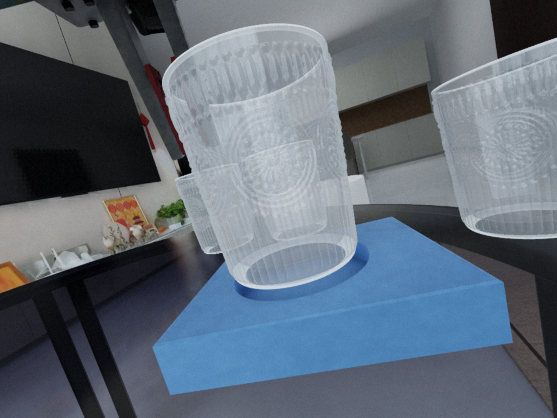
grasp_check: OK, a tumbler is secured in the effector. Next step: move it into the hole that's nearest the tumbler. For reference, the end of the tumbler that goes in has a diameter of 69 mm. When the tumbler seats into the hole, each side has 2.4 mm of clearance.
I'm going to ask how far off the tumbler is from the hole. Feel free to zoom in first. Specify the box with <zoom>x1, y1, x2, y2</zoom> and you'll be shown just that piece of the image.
<zoom>120, 0, 460, 340</zoom>
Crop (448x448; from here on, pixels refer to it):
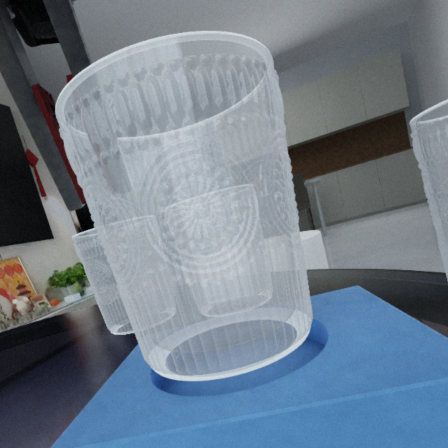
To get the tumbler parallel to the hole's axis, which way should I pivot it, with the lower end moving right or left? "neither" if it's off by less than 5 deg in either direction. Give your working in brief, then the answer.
Lower end at [229, 344]
50 mm back along its center line: [199, 223]
If it were straight, that would be at [197, 224]
The difference has a component of 2.1 px right
At about 2.58 px/mm, that's 2.1 / 2.58 = 0.8 mm
Its back end leans asin(0.8 / 50) = 1° that way, so its lower end points left
So: neither
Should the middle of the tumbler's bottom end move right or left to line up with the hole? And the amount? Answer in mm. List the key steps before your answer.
Lower end at [229, 344], hole at [236, 346]
Gap along the axis ≈ 2.8 mm
Pushed straight in, it lands at [231, 350]
Its miss has a component of 5.5 px left
Scale that way ≈ 2.43 px/mm
Offset = 5.5 / 2.43 = 2.3 mm
So: 2.3 mm right
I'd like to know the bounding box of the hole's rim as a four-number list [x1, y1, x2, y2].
[150, 314, 328, 396]
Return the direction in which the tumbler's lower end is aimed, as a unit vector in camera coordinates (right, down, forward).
[0.25, 0.96, 0.13]
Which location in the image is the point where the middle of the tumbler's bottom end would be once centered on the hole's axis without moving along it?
[234, 340]
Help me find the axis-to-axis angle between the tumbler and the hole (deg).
1
